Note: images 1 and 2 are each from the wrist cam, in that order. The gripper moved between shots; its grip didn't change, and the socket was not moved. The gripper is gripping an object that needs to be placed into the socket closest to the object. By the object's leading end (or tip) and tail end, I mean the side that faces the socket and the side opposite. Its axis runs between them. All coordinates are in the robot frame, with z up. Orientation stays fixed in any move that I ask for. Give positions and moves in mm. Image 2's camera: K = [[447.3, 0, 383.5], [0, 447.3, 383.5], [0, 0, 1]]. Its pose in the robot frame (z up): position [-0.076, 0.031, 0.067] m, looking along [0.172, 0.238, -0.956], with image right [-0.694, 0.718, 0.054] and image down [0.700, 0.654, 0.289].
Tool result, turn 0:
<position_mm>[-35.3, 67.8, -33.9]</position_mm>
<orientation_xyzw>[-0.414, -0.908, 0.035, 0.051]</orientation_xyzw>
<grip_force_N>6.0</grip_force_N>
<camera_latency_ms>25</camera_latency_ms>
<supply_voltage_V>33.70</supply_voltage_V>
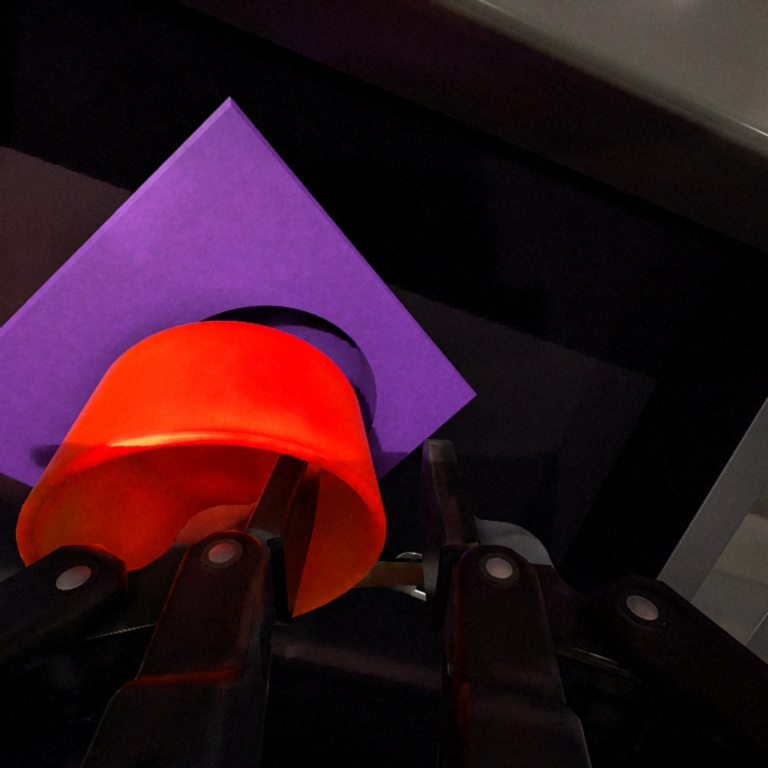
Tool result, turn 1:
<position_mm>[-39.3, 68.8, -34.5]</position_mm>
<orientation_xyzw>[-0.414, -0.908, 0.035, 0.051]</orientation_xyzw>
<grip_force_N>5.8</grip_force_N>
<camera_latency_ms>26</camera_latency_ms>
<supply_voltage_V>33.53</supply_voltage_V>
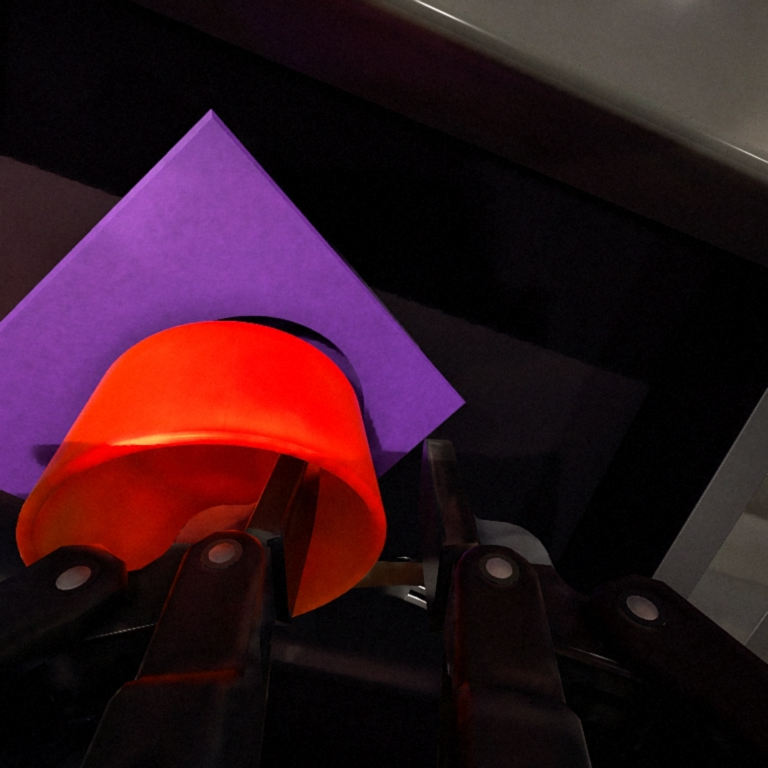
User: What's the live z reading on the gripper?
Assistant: -34.5

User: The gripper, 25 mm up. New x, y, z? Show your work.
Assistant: Now at [-39.3, 68.8, -34.5]
Move by [0.0, 0.0, 25.0]
x: -39.3 + 0.0 = -39.3
y: 68.8 + 0.0 = 68.8
z: -34.5 + 25.0 = -9.5
So: [-39.3, 68.8, -9.5]

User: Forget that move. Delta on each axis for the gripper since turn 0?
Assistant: [-4.0, 1.0, -0.6]
